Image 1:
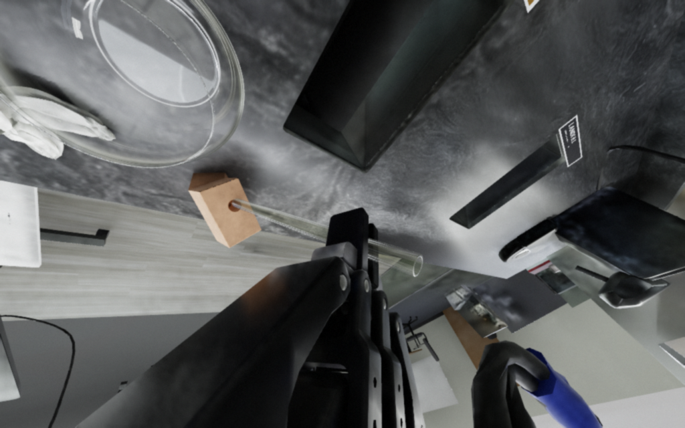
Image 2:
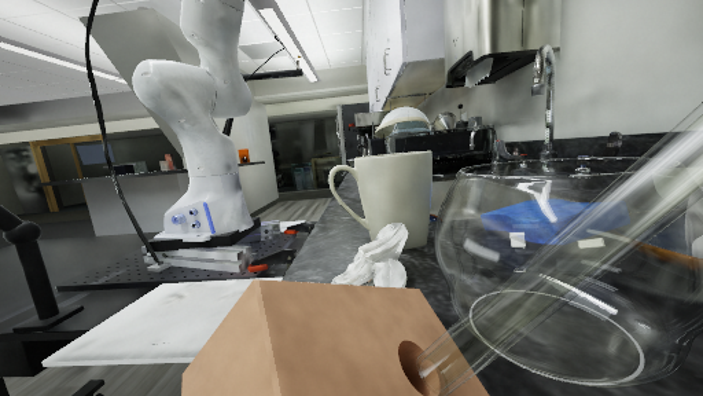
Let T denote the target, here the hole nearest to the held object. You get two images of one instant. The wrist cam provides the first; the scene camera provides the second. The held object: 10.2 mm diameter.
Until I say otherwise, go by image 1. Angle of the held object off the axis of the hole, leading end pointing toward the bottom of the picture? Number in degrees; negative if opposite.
-3
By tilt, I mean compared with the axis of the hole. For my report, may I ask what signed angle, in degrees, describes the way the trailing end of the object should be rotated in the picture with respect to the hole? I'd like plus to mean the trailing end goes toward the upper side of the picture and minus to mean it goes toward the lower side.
+3°
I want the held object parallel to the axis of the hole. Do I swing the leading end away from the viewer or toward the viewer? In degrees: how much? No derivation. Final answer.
Toward, 1°
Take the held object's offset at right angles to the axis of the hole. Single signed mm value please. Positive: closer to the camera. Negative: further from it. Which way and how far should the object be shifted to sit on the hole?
0.7
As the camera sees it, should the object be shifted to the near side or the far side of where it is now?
the near side
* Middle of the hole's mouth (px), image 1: (234,205)
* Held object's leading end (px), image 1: (236,202)
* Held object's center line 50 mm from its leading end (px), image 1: (256,209)
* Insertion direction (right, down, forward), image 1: [-0.74, -0.11, 0.66]
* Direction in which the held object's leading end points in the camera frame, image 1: [-0.72, -0.17, 0.67]
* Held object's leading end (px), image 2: (432,375)
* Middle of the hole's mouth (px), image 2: (419,367)
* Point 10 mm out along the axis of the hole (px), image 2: (446,346)
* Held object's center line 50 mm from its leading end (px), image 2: (600,234)
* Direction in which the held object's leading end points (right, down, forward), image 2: [-0.55, 0.77, 0.33]
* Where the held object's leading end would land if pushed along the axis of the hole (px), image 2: (429,376)
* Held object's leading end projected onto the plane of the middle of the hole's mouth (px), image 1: (236,202)
